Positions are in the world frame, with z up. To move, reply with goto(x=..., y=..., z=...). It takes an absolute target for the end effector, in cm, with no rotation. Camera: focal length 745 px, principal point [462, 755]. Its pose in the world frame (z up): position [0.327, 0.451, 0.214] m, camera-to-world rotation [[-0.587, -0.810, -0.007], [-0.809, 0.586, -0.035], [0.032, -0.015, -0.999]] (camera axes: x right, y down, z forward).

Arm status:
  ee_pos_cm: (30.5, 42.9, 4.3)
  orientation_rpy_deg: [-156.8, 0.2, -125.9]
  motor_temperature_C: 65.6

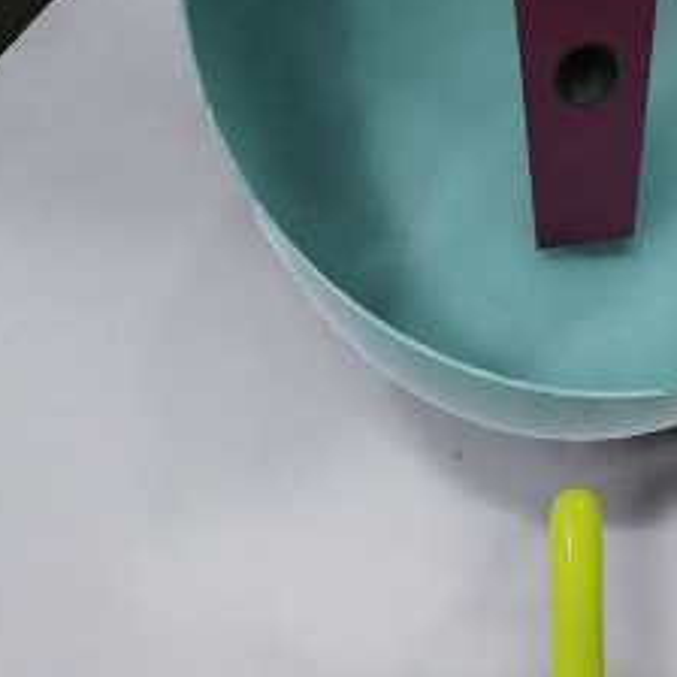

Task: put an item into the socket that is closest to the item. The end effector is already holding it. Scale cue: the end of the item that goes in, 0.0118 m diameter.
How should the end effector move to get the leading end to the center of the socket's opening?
goto(x=37.5, y=37.7, z=5.2)
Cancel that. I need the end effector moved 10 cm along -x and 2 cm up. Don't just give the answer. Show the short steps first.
Now at (30.5, 42.9, 4.3)
Move by (-10.0, 0.0, 2.0)
x: 30.5 - 10.0 = 20.5
y: 42.9 + 0.0 = 42.9
z: 4.3 + 2.0 = 6.3
Answer: goto(x=20.5, y=42.9, z=6.3)
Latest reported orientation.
[-156.8, 0.2, -125.9]
